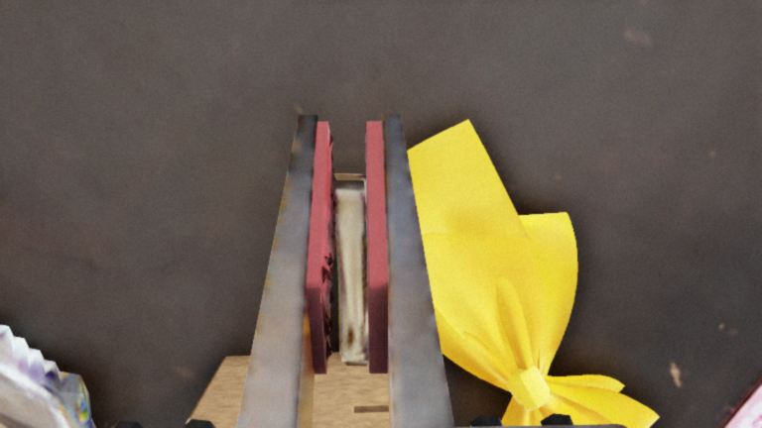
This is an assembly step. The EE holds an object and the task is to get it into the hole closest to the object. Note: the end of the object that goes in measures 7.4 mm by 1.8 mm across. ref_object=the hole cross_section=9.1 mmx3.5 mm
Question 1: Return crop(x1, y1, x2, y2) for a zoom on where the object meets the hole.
crop(230, 158, 500, 428)
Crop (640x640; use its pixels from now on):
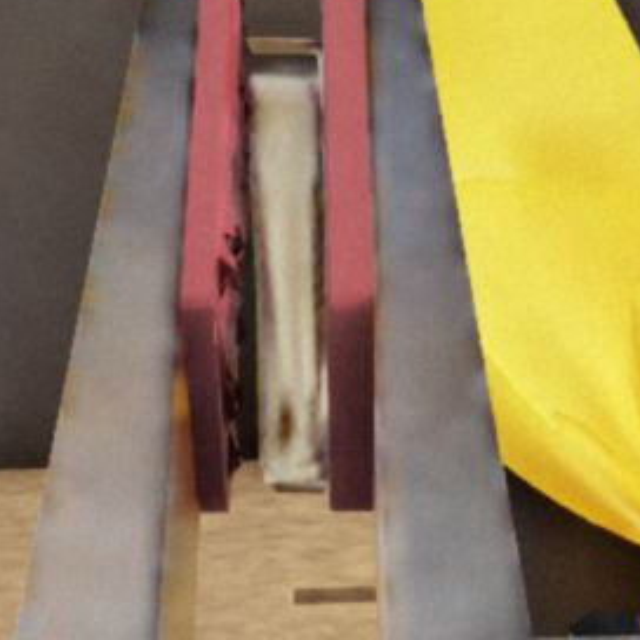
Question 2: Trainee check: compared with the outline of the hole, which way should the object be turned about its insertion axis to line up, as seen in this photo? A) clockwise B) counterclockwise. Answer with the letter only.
B
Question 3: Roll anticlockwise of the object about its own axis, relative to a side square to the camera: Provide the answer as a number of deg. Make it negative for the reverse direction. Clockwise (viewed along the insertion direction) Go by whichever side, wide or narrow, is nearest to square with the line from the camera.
-9
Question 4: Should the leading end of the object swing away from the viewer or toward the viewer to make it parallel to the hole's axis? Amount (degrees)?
toward, 18°
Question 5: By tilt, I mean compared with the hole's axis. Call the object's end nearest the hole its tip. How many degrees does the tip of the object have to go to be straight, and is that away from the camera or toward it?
18°, toward the camera
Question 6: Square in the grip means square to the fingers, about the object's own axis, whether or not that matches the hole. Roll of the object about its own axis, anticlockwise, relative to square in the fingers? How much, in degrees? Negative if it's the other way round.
-7
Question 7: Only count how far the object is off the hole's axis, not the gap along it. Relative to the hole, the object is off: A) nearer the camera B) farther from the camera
B
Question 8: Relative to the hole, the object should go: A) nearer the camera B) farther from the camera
A
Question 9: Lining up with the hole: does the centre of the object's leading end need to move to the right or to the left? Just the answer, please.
right
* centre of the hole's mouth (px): x=339, y=595
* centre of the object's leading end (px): x=299, y=490
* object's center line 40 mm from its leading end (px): x=286, y=105
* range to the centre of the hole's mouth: 17.2 cm
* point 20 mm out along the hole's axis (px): x=330, y=377
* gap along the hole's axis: 6.3 mm
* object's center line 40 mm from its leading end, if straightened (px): x=280, y=65
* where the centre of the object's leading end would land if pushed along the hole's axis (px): x=302, y=554
